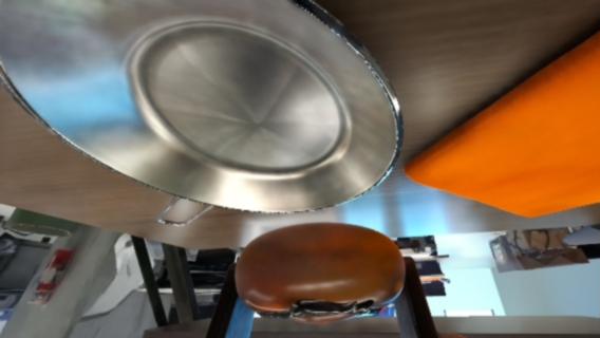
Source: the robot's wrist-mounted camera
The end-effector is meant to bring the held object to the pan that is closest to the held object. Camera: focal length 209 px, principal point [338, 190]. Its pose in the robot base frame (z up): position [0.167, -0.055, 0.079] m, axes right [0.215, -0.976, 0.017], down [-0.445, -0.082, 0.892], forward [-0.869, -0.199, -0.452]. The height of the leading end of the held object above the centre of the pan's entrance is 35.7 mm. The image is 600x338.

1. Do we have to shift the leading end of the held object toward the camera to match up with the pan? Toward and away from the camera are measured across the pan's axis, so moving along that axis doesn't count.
yes
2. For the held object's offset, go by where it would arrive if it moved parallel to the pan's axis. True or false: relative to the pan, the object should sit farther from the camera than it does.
False
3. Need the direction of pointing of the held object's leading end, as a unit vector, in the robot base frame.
[-0.10, 0.00, -1.00]
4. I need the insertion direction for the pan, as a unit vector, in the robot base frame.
[0.00, 0.00, -1.00]
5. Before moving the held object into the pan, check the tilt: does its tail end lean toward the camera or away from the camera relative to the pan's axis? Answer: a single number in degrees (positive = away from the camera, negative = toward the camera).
-5
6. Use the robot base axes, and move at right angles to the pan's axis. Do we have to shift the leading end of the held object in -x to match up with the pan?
no
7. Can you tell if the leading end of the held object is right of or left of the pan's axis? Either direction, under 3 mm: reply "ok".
right
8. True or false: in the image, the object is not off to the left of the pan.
True
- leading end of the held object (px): [322, 244]
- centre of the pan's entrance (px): [250, 161]
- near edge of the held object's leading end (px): [338, 218]
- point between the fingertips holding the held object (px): [324, 257]
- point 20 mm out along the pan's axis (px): [242, 201]
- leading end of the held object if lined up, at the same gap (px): [234, 238]
